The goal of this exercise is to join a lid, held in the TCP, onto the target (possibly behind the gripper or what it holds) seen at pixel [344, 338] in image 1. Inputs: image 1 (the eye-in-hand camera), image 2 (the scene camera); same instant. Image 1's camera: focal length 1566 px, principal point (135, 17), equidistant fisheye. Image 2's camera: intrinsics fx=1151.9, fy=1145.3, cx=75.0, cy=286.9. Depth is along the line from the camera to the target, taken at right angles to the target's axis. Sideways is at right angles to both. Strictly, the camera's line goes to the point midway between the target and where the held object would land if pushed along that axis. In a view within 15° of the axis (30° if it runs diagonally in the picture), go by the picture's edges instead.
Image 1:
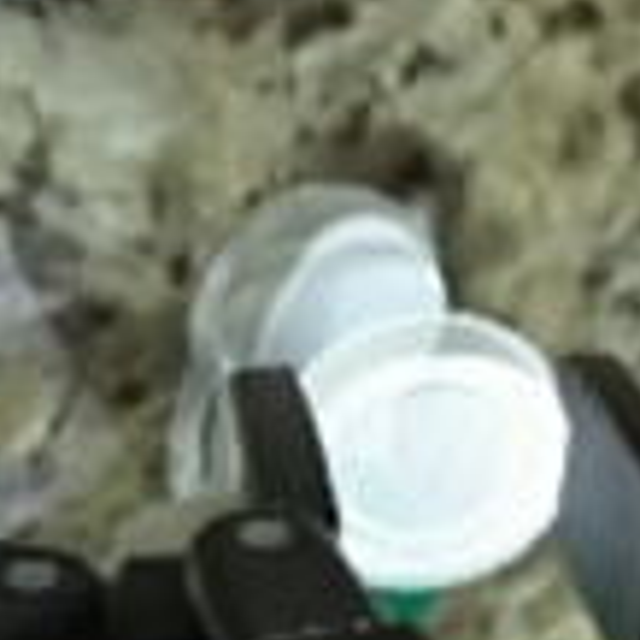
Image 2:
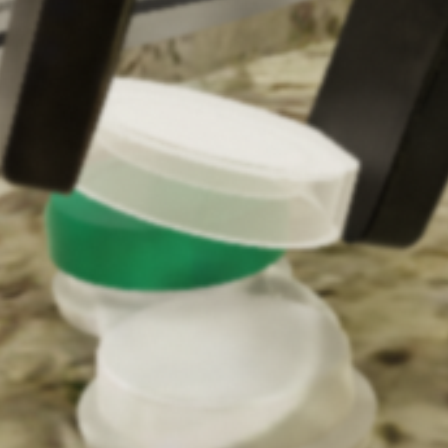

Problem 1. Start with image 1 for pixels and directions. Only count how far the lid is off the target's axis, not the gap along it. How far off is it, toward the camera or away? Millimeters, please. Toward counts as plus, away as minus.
-4 mm

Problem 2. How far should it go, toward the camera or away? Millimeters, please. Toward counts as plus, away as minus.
+4 mm

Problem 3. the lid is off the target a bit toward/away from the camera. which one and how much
away, 4 mm

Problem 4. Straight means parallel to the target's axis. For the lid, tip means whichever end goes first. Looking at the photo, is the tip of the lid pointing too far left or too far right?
It's pointing too far right.
